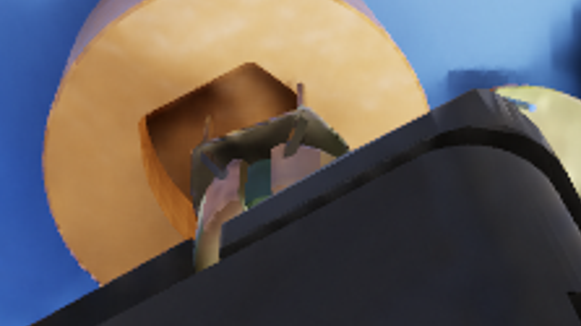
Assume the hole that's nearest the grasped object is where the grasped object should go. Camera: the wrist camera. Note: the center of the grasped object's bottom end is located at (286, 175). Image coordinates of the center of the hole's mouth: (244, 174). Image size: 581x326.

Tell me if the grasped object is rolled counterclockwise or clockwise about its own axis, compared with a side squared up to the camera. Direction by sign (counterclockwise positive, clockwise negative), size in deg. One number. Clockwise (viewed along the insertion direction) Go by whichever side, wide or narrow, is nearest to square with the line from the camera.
20
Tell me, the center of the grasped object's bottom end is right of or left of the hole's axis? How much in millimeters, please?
Right, 7 mm
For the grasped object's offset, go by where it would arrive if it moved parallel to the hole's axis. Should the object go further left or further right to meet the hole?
left
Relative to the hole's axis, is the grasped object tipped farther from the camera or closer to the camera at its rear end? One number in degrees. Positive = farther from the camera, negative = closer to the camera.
2
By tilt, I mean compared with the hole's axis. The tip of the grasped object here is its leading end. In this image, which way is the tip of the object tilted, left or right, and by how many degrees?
Right, 6 degrees
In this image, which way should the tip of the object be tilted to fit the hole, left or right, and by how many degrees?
Left, 6 degrees
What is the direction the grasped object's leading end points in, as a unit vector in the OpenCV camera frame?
[-0.02, -0.50, 0.87]
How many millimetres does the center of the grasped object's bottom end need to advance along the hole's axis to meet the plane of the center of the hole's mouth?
1 mm
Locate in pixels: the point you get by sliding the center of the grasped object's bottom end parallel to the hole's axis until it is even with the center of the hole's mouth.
(285, 171)
